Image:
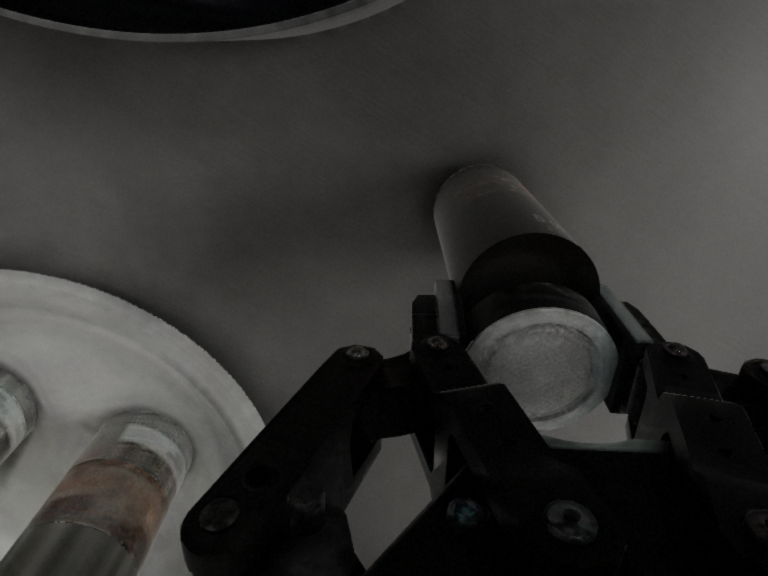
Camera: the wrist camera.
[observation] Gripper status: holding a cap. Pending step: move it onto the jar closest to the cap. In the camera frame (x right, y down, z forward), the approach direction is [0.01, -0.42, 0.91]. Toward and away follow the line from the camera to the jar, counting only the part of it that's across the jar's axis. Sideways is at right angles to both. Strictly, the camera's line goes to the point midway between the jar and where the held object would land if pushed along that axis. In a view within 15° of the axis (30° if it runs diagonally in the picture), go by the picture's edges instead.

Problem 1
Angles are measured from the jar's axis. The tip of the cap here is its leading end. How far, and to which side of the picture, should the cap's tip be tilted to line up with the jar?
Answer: 3° to the left
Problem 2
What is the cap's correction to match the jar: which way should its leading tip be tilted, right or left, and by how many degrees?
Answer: Left, 3 degrees
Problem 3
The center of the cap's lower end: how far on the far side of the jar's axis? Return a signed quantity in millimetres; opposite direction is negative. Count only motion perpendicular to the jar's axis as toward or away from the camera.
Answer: 8.1
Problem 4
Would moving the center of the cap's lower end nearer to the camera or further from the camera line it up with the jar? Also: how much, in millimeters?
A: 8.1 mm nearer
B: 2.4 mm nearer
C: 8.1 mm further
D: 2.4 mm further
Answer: A
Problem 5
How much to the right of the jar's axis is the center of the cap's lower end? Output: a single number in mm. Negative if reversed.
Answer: -5.8
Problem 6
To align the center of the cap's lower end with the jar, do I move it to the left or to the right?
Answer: right
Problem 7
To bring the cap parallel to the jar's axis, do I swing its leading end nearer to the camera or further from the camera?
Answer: further
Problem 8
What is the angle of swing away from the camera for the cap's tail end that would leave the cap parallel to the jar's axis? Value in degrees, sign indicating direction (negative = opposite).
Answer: -4
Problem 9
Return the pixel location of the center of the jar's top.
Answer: [528, 299]
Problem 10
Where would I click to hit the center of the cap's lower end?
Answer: [527, 345]
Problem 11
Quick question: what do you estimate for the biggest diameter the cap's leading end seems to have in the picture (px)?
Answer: 149 px
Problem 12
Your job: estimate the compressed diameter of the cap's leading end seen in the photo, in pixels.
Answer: 116 px
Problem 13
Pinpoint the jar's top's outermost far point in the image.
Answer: [554, 353]
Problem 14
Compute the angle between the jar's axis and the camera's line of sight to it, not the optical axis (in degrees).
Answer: 30°
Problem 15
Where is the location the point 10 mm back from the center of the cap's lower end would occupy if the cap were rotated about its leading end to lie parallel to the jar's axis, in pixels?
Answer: [536, 365]
